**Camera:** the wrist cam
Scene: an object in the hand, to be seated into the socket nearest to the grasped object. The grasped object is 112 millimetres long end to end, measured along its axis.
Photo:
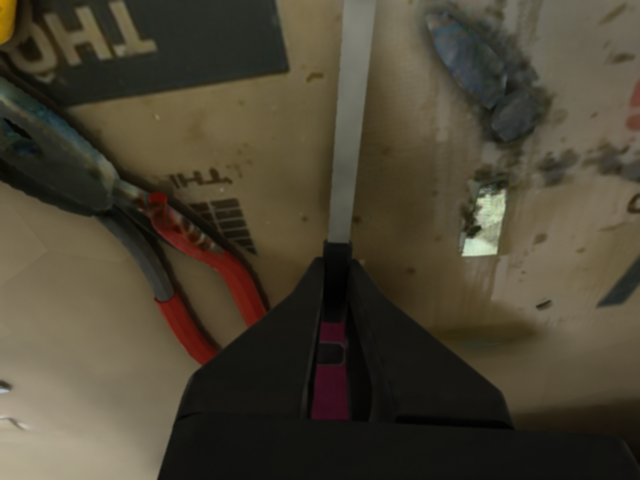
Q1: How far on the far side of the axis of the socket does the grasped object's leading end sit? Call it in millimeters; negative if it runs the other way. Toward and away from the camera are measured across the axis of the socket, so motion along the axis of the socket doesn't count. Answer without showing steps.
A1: 2.1

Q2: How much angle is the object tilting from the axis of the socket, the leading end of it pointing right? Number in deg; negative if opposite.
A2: -0.8

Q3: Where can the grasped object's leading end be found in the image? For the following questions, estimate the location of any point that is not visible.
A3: (331, 318)

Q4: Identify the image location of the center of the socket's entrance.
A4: (328, 353)

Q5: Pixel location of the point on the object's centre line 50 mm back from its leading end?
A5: (341, 210)

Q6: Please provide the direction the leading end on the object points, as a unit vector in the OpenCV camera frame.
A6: [-0.04, 0.76, 0.65]

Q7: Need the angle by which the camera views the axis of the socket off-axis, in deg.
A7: 34.5°

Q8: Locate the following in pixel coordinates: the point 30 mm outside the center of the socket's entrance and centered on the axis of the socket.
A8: (331, 303)

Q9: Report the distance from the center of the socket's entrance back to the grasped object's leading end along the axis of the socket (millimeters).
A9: 19.0 mm

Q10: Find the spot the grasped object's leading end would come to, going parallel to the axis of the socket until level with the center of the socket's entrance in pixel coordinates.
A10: (329, 348)

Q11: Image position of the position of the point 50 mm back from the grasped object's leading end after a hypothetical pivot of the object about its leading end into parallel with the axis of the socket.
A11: (338, 209)

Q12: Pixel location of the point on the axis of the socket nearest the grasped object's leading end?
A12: (330, 323)
